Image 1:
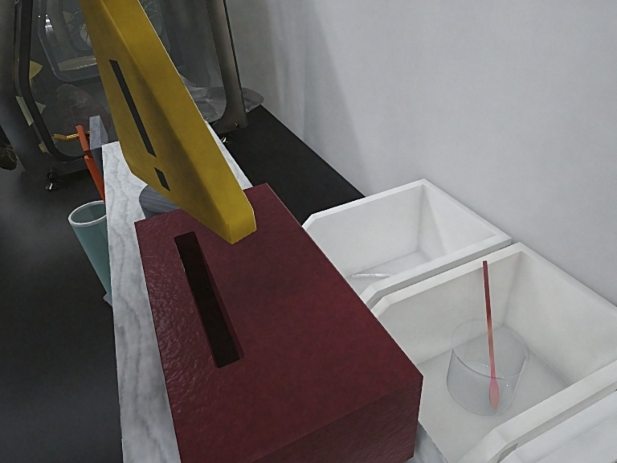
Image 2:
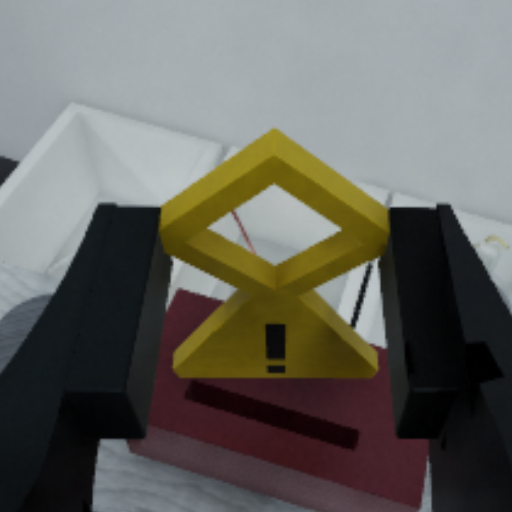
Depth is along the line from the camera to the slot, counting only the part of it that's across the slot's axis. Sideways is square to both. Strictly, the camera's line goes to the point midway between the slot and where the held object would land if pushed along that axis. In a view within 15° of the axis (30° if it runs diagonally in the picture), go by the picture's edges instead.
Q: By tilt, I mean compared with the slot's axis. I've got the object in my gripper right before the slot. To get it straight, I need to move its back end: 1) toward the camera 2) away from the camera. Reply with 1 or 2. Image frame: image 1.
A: 1
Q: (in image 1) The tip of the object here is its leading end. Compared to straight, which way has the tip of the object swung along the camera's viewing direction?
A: Toward the camera
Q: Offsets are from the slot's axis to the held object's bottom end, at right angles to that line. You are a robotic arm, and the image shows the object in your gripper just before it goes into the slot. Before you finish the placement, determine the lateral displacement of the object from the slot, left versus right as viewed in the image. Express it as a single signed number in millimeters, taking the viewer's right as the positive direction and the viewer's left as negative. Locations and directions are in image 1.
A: +2.6 mm
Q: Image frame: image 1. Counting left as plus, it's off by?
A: -2.6 mm
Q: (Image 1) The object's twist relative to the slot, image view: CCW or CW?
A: CCW
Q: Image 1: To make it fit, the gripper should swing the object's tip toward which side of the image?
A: Left
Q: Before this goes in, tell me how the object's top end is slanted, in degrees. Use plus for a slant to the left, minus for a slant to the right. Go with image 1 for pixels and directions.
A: +4°
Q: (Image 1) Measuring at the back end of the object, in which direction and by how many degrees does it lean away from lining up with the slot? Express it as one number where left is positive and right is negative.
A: +4°
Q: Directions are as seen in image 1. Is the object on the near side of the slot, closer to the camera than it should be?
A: No
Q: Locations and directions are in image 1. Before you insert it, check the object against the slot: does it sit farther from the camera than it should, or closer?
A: Farther
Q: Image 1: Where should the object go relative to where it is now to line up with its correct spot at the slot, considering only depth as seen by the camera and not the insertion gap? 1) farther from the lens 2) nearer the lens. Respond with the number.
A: 2
